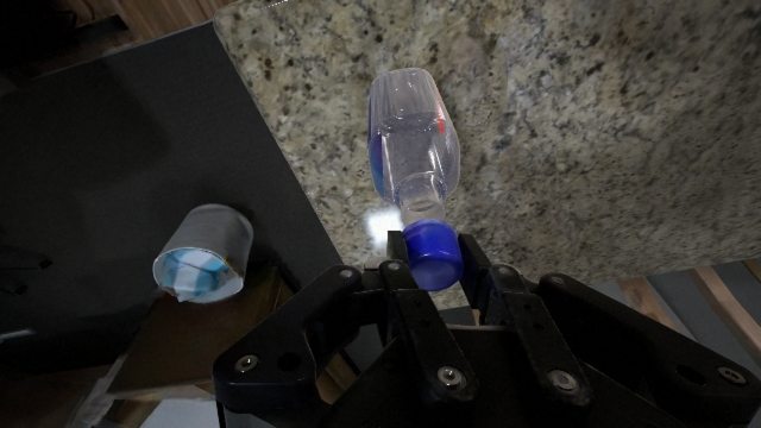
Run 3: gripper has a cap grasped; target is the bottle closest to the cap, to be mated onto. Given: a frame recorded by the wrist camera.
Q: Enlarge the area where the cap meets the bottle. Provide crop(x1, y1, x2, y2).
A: crop(370, 170, 510, 310)
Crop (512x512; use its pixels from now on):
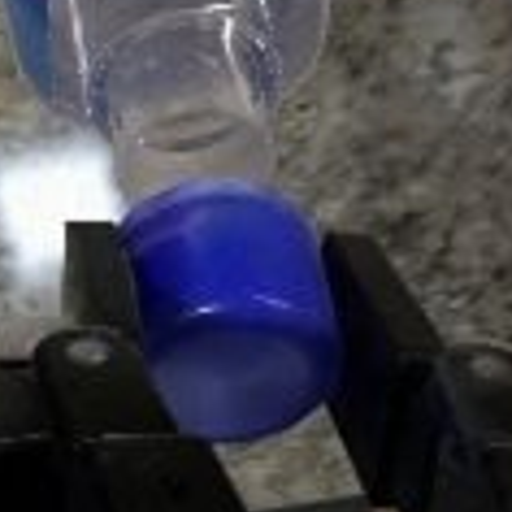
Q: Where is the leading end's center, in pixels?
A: [209, 257]
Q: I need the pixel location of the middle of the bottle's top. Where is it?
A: [196, 168]
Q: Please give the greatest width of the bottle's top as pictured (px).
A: 164 px
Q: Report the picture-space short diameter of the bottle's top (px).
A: 121 px
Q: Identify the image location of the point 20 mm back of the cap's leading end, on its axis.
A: [227, 363]
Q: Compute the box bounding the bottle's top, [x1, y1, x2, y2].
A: [115, 104, 278, 226]
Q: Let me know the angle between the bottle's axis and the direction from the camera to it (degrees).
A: 42°
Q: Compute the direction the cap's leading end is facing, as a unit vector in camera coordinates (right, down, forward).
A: [0.00, -0.64, 0.77]
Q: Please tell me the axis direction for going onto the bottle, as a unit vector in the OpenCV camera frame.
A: [-0.01, -0.65, 0.76]
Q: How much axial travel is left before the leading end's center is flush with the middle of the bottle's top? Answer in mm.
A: 17.0 mm
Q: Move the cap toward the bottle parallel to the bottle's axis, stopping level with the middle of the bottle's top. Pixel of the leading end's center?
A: [196, 179]
